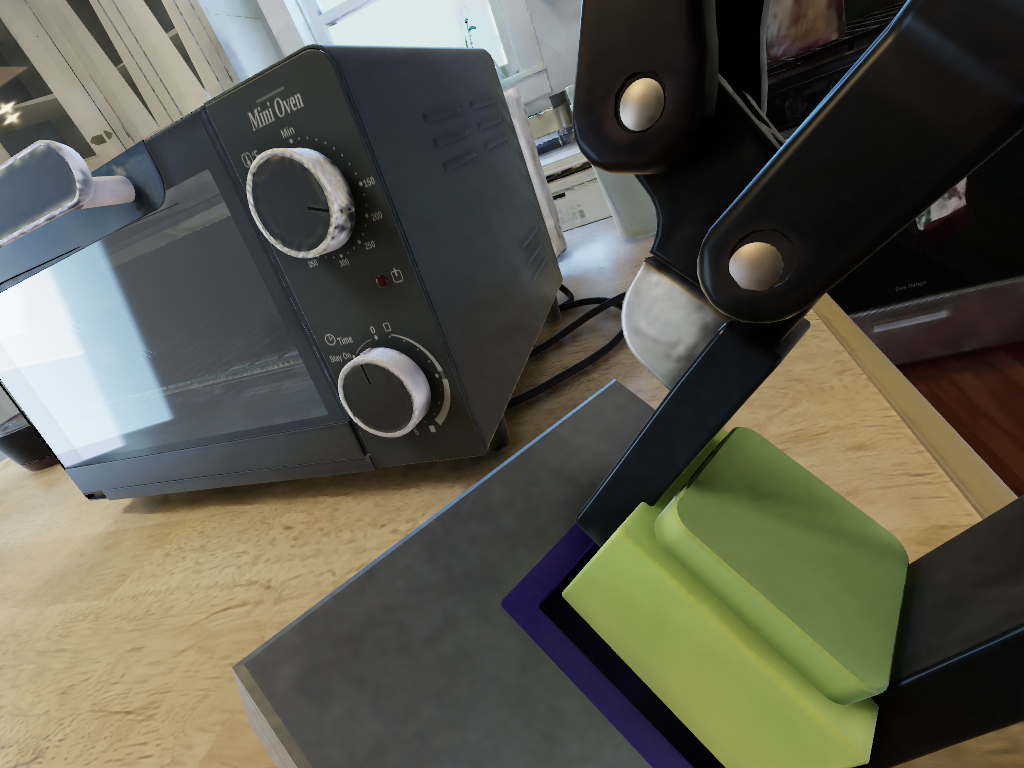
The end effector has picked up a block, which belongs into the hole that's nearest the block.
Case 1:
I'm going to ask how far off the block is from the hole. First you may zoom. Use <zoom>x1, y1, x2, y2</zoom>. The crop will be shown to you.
<zoom>440, 238, 970, 768</zoom>
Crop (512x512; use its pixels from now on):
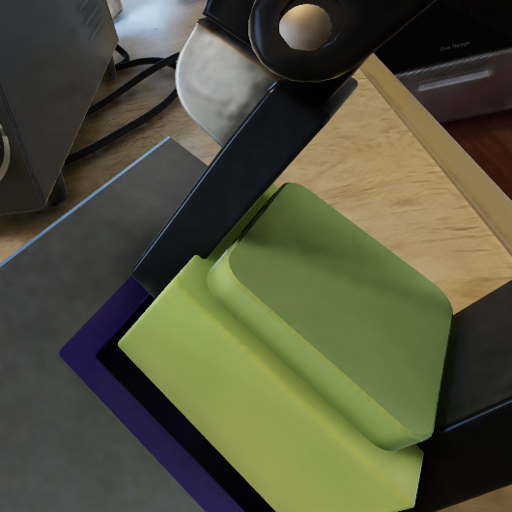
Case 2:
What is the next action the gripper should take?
It's lined up and straight, so push it straight in.
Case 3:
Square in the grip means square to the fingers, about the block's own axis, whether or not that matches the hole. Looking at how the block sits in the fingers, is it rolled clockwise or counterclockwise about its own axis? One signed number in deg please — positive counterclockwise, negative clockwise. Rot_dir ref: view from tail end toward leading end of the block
-0.2
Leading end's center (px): [245, 357]
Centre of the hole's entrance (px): [242, 363]
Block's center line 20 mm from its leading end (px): [326, 297]
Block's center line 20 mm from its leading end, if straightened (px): [324, 297]
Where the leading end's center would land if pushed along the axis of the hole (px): [240, 361]
